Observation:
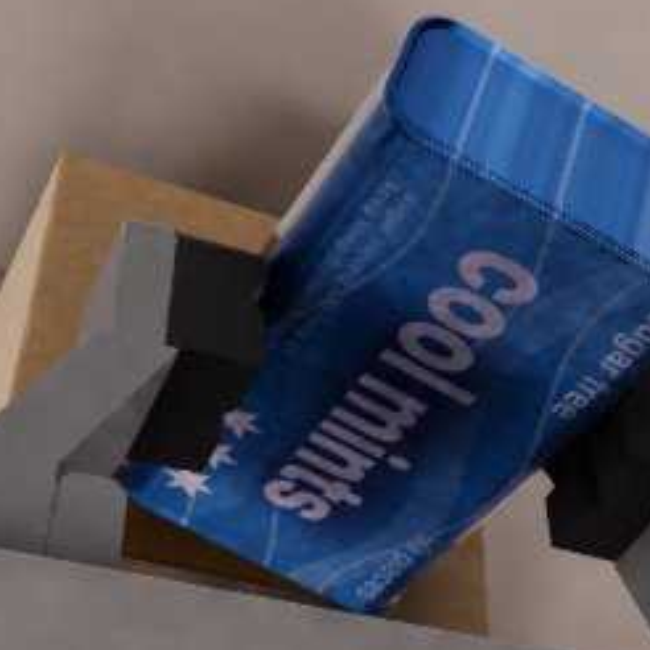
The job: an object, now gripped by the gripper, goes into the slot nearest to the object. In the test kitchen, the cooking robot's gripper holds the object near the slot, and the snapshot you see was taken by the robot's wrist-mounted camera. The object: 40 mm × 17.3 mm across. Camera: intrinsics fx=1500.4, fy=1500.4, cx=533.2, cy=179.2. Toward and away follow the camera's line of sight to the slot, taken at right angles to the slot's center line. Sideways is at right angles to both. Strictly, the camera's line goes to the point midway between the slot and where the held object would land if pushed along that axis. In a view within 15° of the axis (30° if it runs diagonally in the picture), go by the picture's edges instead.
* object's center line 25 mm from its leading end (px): (350, 416)
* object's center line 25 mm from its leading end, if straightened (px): (350, 395)
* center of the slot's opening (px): (236, 517)
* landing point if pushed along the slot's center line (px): (264, 515)
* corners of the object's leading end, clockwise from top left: (158, 384), (420, 519), (386, 630), (104, 491)
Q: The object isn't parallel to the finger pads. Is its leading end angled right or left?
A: left
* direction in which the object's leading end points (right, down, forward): [-0.50, 0.57, 0.65]
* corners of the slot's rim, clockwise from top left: (90, 422), (380, 492), (381, 610), (69, 545)
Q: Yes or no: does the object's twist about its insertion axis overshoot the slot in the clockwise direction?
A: Yes
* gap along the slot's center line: 2.3 mm
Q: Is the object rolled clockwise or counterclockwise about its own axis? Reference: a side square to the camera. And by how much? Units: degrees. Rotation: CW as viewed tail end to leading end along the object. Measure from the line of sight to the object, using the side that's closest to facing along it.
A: 17° counterclockwise
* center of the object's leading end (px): (270, 506)
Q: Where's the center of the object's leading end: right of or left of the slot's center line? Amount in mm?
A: 2.8 mm right
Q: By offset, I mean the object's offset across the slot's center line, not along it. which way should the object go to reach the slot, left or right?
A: left
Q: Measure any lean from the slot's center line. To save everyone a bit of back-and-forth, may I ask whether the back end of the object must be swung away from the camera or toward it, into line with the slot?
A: Away
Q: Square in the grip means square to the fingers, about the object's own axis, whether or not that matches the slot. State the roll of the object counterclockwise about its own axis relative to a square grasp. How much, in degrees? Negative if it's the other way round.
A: -15
